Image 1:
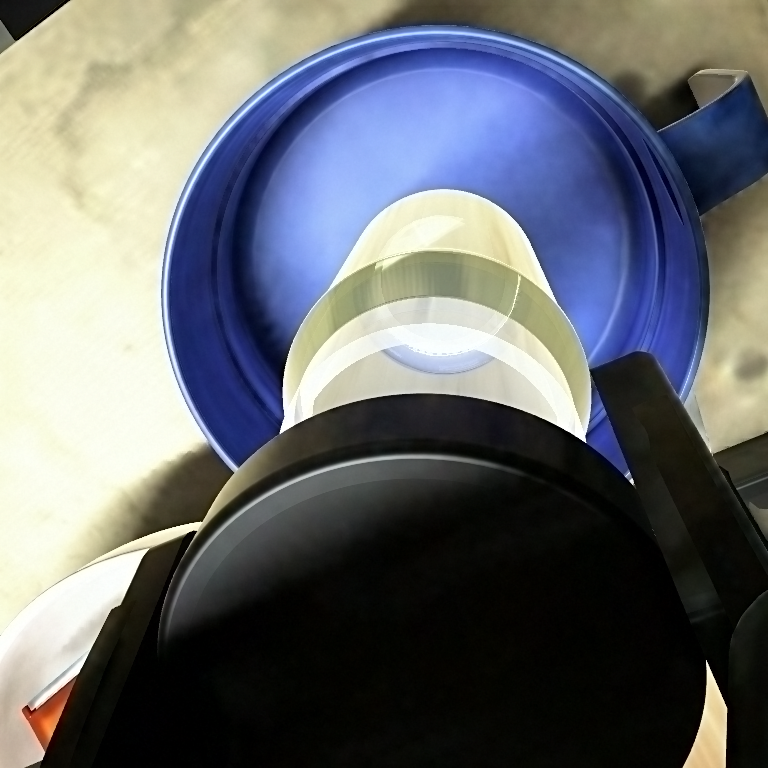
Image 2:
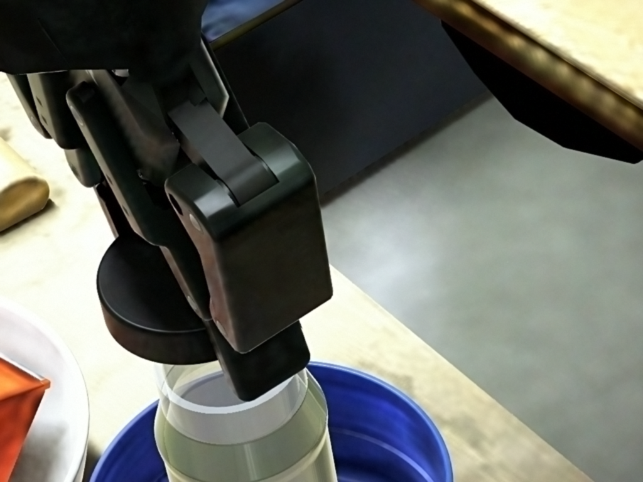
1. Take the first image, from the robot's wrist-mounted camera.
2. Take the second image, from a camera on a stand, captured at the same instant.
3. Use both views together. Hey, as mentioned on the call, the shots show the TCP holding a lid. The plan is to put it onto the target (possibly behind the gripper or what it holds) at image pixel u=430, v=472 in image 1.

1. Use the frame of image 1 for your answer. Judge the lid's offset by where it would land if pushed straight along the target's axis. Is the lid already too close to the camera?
No

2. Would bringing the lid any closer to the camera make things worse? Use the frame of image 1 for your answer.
No

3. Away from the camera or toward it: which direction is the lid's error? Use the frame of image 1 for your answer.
Away from the camera.

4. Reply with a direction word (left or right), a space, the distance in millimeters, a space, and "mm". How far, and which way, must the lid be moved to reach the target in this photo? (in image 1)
left 1 mm

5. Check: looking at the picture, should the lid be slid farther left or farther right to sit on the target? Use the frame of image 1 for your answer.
Farther left
